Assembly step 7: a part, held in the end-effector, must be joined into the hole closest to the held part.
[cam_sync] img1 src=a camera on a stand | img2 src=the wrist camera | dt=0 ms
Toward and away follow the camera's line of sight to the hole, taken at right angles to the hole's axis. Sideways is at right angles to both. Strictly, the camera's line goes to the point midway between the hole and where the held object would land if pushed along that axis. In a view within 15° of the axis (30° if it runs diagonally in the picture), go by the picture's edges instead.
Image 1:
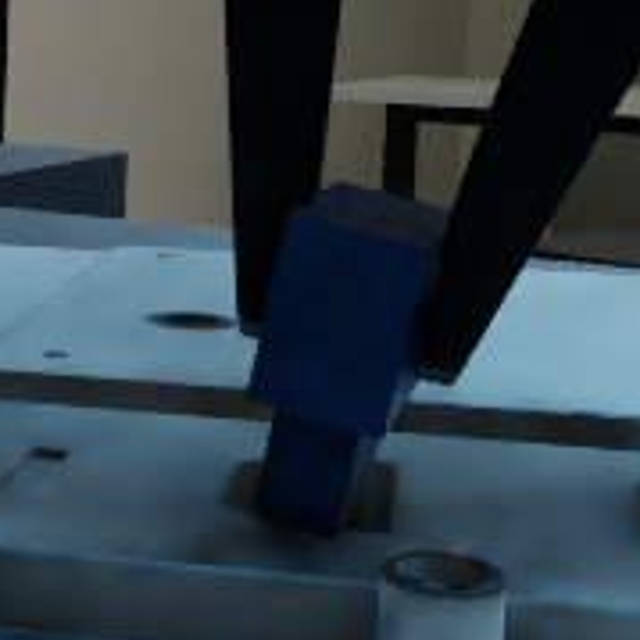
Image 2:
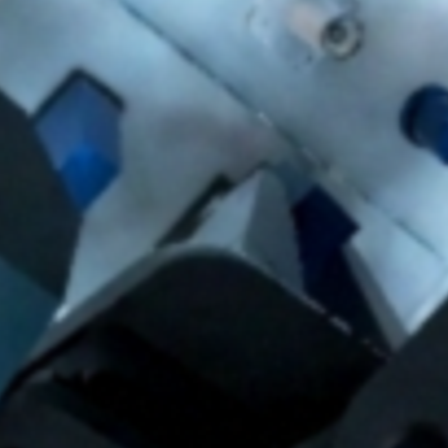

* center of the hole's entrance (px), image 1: (311, 488)
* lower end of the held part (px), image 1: (309, 498)
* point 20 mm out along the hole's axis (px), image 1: (322, 281)
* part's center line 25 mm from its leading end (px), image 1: (375, 231)
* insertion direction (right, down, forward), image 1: [-0.03, 0.99, 0.13]
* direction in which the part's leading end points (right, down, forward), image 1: [-0.19, 0.96, 0.22]
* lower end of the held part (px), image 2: (245, 203)
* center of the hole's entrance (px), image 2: (207, 239)
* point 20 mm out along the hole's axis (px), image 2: (249, 292)
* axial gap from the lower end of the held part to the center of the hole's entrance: 0.20 cm
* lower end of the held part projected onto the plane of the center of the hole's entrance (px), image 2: (241, 198)
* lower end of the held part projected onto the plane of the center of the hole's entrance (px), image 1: (308, 520)
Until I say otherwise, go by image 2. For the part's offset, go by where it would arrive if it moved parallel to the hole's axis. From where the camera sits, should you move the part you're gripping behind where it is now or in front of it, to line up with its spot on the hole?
Behind
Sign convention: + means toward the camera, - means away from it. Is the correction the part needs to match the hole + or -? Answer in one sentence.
The correction is -.
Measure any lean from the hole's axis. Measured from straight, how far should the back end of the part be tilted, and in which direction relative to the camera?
10.9°, away from the camera
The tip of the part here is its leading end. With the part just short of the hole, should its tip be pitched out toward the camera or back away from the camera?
Out toward the camera
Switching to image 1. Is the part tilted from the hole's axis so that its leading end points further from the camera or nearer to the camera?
further
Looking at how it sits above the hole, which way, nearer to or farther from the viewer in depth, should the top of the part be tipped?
Away from the viewer
